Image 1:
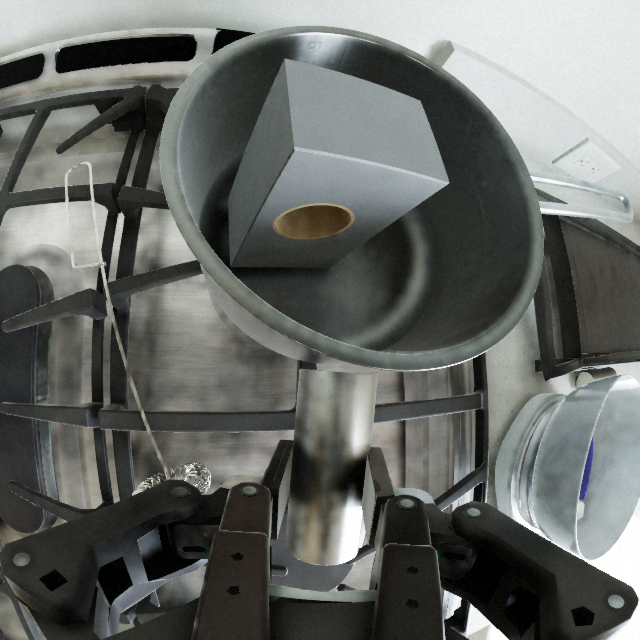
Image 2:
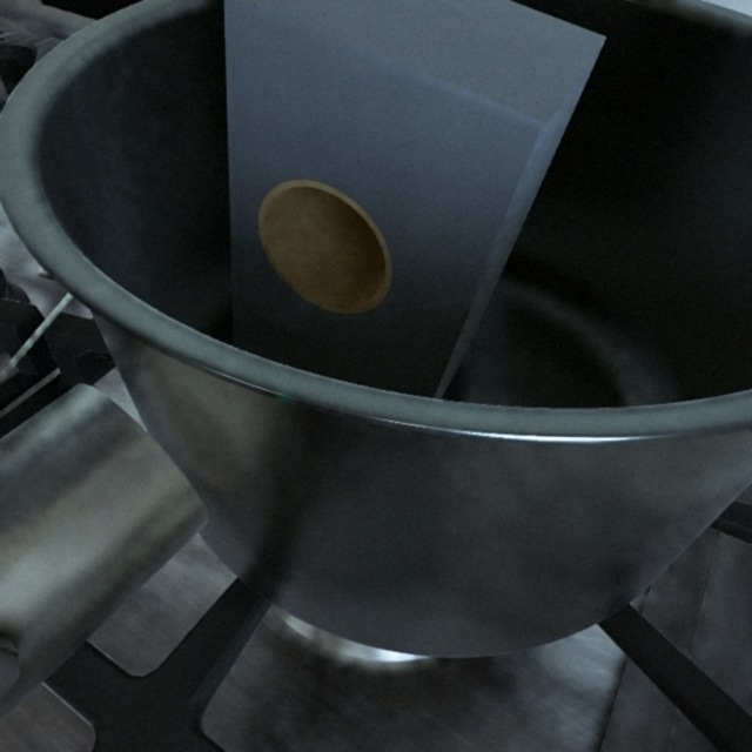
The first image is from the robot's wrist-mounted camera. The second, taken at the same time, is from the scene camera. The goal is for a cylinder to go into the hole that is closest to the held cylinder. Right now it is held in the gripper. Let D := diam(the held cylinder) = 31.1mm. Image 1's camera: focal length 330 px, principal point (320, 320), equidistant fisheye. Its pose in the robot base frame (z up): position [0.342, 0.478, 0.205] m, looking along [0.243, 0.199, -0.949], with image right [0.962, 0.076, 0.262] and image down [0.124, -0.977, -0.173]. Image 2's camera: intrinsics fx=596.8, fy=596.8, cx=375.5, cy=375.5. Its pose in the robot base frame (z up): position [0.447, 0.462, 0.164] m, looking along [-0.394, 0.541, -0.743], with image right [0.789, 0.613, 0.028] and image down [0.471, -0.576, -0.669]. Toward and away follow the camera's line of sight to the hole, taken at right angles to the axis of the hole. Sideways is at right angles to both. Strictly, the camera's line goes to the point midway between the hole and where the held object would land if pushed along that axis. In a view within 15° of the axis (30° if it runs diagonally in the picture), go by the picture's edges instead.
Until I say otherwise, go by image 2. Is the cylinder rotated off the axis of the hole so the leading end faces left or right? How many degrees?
Right, 8 degrees

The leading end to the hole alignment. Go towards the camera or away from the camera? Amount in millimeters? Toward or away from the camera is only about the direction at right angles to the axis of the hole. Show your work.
Image 2: leading end at (143, 456), hole at (323, 252)
Image 1: leading end at (338, 372), hole at (313, 223)
Let g be the gap along the axis, d the offset away from image 2's camera, and s the offset to the right in image 2
s ≈ 1.4 mm
In image 2 it looks 45.3 mm out along the axis: 0.73 g + 0.69 d = 45.3
In image 1 it looks 2.6 mm across the axis (right is positive): -0.79 d + 0.61 s = 2.6
Solving: g = 64.1 mm, d = -2.2 mm
Final answer: Away, 2.2 mm

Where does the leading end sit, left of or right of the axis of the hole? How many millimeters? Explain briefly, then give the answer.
Leading end at (143, 456), hole at (323, 252)
Gap along the axis ≈ 64.5 mm
Pushed straight in, it lands at (331, 251)
Its miss has a component of 6.2 px right
Scale that way ≈ 4.35 px/mm
Offset = 6.2 / 4.35 = 1.4 mm
Final answer: Right, 1.4 mm

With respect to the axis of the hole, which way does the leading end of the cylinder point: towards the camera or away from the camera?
Towards
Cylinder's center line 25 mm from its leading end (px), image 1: (333, 433)
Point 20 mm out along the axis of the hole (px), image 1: (319, 265)
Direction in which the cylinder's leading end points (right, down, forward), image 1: [0.09, -0.98, 0.16]
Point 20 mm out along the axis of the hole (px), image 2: (276, 301)
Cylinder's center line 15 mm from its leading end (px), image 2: (64, 521)
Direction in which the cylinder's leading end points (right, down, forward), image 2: [0.61, -0.60, 0.51]
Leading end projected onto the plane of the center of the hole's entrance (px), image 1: (319, 222)

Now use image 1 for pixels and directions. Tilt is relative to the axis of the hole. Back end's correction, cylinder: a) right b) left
a
